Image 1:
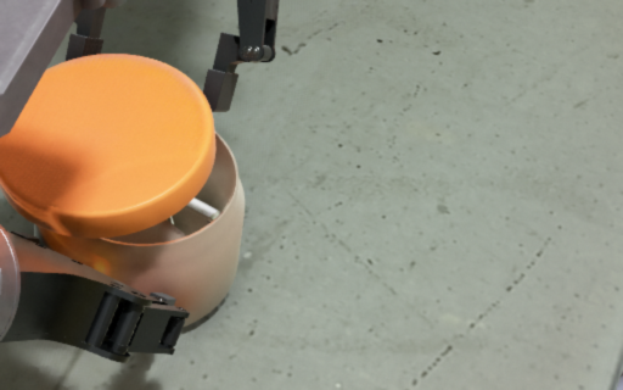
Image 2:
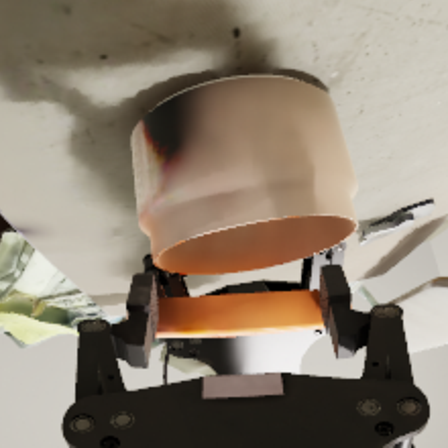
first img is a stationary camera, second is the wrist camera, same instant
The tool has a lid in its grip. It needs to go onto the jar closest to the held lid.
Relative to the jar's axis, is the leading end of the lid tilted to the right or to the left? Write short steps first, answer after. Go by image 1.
Leading end at [106, 151]
10 mm back along its center line: [103, 135]
If it were straight, that would be at [106, 134]
The difference has a component of 3.4 px to the left
At about 2.5 px/mm, that's 3.4 / 2.5 = 1.4 mm
Its back end leans asin(1.4 / 10) = 8° that way, so its leading end points to the right
=> right

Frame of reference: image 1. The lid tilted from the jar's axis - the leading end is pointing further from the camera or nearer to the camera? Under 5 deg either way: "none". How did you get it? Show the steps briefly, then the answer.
Leading end at [106, 151]
10 mm back along its center line: [103, 135]
If it were straight, that would be at [106, 134]
The difference has a component of 0.6 px nearer to the camera
At about 1.77 px/mm, that's 0.6 / 1.77 = 0.3 mm
Its back end leans asin(0.3 / 10) = 2° that way, so its leading end points further from the camera
=> none

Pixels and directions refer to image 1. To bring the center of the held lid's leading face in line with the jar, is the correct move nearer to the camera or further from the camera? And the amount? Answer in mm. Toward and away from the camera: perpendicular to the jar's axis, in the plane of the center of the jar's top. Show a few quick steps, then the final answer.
Image 1: leading end at [106, 151], jar at [141, 172]
Image 2: leading end at [238, 302], jar at [257, 249]
Let g be the gap along the axis, d the offset away from image 1's camera, and s the offset to the right in image 1
s ≈ -14.7 mm
In image 1 it looks 7.9 mm out along the axis: 0.68 g + 0.73 d + 0.01 s = 7.9
In image 2 it looks 21.0 mm out along the axis: 0.97 g - 0.22 d - 0.09 s = 21.0
Solving: g = 18.8 mm, d = -6.5 mm
=> 6.5 mm further

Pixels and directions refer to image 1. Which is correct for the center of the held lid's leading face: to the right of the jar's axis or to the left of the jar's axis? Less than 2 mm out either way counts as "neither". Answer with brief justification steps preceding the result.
Leading end at [106, 151], jar at [141, 172]
Gap along the axis ≈ 18.8 mm
Pushed straight on, it lands at [105, 182]
Its miss has a component of 35.1 px to the left
Scale that way ≈ 2.39 px/mm
Offset = 35.1 / 2.39 = 14.7 mm
=> left
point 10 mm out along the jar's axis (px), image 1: [141, 156]
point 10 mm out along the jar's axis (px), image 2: [261, 272]
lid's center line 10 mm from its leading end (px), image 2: [240, 325]
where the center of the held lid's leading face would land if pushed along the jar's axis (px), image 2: [231, 260]

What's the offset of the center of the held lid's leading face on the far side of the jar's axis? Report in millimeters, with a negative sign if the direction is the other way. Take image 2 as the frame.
11.6

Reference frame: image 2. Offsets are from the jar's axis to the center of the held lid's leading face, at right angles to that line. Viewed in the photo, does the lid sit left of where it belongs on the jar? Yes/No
Yes

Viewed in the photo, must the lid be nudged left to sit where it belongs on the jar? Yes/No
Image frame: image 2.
No
